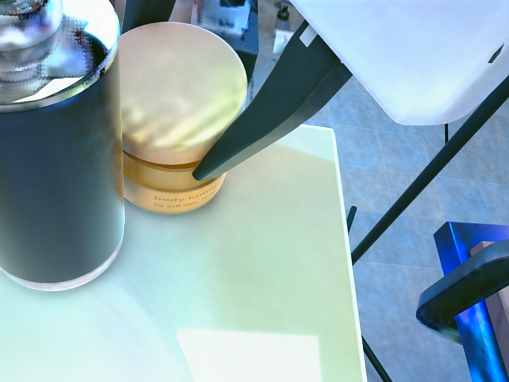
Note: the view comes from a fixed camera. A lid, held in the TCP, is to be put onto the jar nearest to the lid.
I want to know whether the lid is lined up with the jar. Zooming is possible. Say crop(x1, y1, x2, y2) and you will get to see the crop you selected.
crop(20, 0, 300, 280)
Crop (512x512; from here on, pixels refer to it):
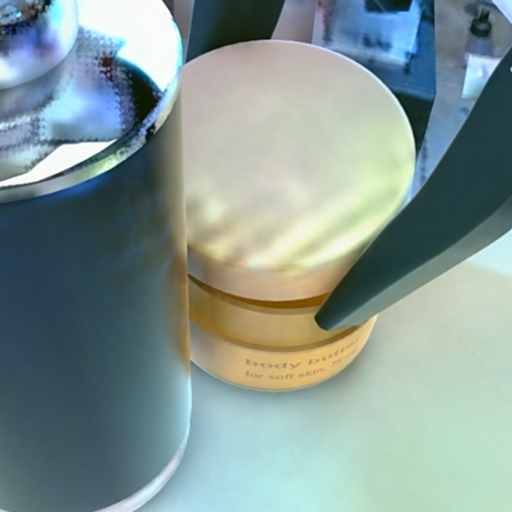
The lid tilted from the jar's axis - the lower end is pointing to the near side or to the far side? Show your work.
If it were straight, the lid would be seen about 44° from end-on
It's seen about 35° from end-on
Its tail end leans 44 - 35 = 9° to the near side, so its lower end points to the far side
=> Far side
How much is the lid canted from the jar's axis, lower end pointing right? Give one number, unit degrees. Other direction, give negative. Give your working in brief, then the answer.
Lower end at [279, 184]
10 mm back along its center line: [277, 162]
If it were straight, that would be at [282, 158]
The difference has a component of 4.1 px left
At about 3.84 px/mm, that's 4.1 / 3.84 = 1.1 mm
Its tail end leans asin(1.1 / 10) = 6° that way, so its lower end points right
=> 6
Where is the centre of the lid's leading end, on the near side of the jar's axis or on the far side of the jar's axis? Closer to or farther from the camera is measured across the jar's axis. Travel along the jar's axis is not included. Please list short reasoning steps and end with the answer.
Lower end at [279, 184], jar at [280, 220]
Gap along the axis ≈ 11.7 mm
Pushed straight on, it lands at [276, 213]
Its miss has a component of 7.1 px to the far side
Scale that way ≈ 2.65 px/mm
Offset = 7.1 / 2.65 = 2.7 mm
=> Far side
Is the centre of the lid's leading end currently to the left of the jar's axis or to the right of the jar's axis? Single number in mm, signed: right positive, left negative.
-1.2
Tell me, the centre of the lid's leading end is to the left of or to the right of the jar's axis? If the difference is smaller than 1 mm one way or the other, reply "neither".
Left
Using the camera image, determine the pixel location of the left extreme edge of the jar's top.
[160, 205]
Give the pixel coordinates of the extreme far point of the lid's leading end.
[288, 81]
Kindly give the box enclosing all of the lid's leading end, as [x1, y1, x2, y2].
[143, 81, 409, 301]
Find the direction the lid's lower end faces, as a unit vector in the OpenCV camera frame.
[-0.11, 0.41, 0.90]
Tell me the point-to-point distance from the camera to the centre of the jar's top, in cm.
25.1 cm
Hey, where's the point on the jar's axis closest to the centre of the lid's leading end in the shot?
[283, 192]
